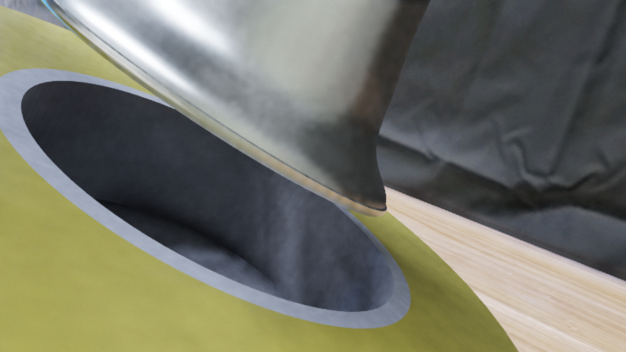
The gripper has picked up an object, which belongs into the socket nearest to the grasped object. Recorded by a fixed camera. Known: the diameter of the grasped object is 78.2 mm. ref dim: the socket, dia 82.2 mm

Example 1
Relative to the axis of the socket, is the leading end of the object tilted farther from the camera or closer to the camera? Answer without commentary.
closer
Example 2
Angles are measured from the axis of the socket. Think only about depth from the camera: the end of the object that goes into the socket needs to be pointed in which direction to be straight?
Away from the camera
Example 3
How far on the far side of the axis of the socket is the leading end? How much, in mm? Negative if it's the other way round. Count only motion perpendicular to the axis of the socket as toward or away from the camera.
2.6
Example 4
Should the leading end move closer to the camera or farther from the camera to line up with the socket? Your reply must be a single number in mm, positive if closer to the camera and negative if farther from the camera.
2.6
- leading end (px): [230, 110]
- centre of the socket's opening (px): [235, 187]
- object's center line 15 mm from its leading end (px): [270, 50]
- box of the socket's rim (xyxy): [23, 80, 394, 311]
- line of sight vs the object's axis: 83°
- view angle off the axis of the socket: 72°
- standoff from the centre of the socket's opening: 13.6 mm
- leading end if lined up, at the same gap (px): [266, 134]
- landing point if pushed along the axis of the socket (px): [200, 164]
